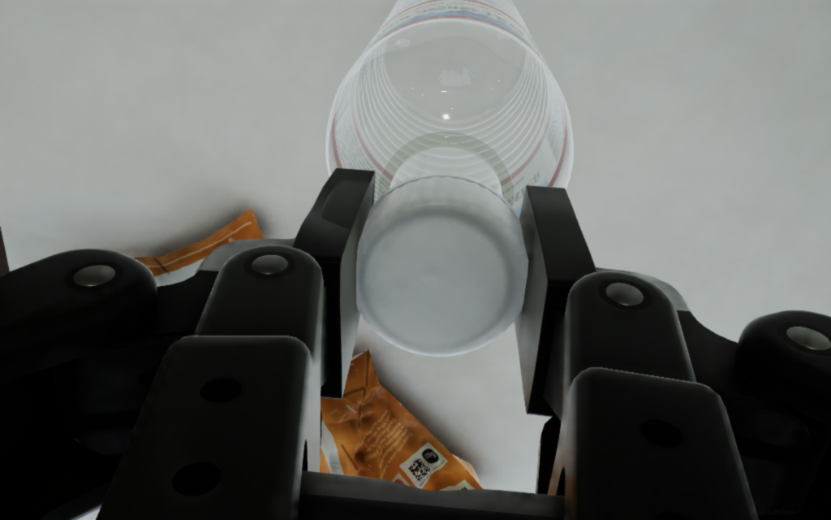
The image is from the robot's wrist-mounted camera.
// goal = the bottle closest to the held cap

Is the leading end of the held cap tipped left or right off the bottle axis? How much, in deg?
Left, 0.4°
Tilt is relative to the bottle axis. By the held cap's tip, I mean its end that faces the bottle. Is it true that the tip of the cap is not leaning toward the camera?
Yes
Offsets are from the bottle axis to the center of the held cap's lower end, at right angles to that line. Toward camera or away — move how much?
3.1 mm away from the camera.
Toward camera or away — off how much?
3.1 mm toward the camera.
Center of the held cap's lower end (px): [441, 249]
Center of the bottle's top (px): [445, 200]
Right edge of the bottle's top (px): [514, 204]
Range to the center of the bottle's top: 15.0 cm
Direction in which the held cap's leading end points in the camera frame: [0.05, -0.36, 0.93]
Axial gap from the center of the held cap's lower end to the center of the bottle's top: 0.0300 m
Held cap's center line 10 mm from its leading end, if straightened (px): [439, 277]
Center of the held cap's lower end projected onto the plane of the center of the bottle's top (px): [445, 187]
